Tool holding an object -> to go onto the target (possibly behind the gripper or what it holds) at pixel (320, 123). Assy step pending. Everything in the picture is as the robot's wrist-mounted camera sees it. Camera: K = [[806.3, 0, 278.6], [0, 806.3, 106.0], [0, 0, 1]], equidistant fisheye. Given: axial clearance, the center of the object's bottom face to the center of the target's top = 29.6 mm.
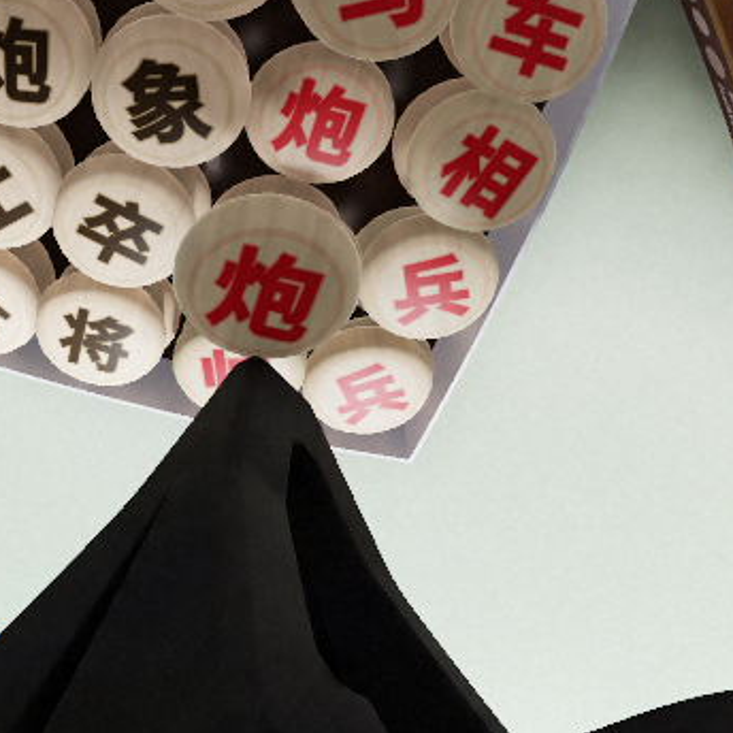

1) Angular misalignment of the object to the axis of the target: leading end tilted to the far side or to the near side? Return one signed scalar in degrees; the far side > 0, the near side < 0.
0
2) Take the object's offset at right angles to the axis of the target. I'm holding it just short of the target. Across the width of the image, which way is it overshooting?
To the left.
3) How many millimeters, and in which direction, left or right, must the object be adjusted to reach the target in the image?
8.2 mm, right
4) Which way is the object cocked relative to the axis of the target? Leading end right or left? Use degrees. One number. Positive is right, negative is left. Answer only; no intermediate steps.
0
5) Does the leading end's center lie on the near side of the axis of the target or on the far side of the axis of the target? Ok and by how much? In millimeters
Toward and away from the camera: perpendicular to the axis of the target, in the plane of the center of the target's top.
9.1 mm to the far side
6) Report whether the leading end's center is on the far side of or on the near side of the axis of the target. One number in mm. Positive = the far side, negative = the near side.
9.1
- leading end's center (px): (267, 263)
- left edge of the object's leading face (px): (182, 262)
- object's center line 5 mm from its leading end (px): (266, 283)
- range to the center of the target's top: 14.0 cm
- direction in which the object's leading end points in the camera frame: [0.02, -0.39, 0.92]
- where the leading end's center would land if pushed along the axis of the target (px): (273, 169)
